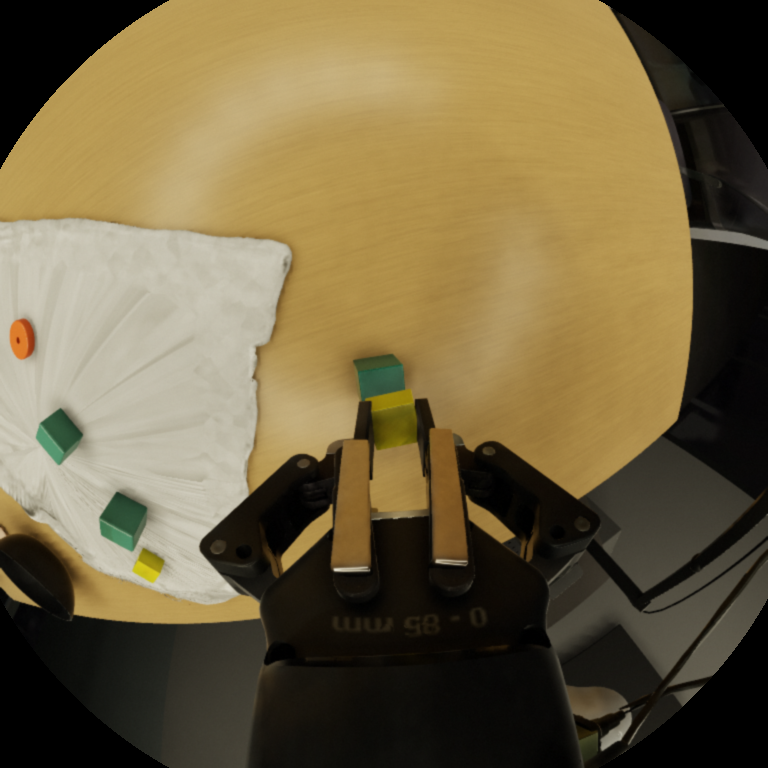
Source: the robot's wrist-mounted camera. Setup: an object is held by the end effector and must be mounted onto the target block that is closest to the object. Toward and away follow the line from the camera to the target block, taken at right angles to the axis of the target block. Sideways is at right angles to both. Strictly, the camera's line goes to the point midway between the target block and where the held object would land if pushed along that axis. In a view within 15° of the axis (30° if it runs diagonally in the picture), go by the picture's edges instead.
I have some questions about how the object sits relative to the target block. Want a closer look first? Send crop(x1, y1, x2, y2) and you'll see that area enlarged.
crop(300, 350, 440, 490)
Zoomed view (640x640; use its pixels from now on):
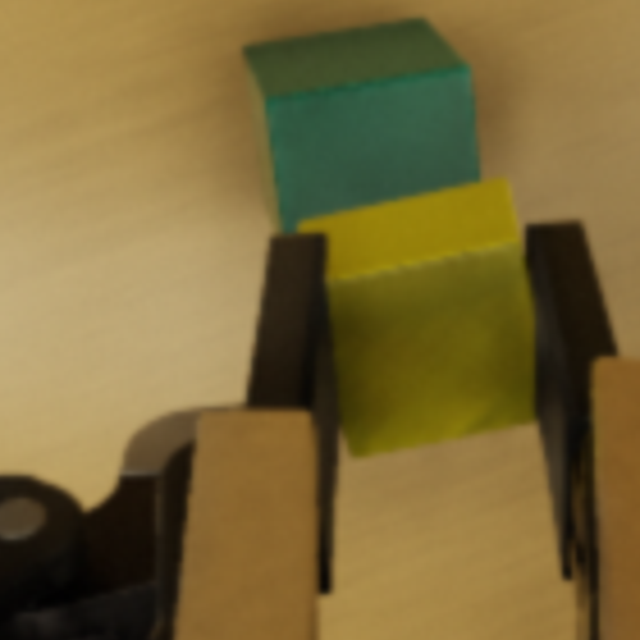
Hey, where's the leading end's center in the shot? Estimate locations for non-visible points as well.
(425,285)
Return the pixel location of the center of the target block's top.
(379,174)
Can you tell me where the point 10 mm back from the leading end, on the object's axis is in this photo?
(429,332)
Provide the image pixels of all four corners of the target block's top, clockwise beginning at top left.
(263,98), (473,64), (487,244), (288,281)
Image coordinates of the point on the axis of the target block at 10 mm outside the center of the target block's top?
(395,201)
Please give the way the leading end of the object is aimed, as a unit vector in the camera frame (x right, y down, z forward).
[-0.03, -0.47, 0.88]
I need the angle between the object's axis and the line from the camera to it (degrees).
33
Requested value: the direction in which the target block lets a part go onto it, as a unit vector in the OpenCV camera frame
[-0.21, -0.35, 0.91]
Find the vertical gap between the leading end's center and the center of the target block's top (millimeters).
26.8
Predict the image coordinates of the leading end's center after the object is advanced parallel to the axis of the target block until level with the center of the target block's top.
(380,203)
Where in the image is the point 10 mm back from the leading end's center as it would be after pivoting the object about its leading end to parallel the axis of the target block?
(445,322)
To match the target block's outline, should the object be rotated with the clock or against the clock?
with
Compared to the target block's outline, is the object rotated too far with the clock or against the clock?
against
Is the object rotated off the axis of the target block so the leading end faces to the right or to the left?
Right
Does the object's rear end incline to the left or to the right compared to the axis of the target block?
Left
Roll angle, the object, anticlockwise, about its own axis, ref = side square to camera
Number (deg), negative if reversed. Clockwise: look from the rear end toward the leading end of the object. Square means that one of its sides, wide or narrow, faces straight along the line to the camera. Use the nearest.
8
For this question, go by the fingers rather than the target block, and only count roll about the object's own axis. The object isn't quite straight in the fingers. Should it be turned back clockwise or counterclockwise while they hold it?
It should be turned back clockwise, 9 degrees.
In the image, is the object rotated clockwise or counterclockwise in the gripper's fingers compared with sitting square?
counterclockwise
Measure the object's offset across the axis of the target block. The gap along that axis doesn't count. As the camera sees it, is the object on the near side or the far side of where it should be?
the far side
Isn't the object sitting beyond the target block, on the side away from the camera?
Yes
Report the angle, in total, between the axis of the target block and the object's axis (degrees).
13
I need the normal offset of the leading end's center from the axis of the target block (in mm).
4.4
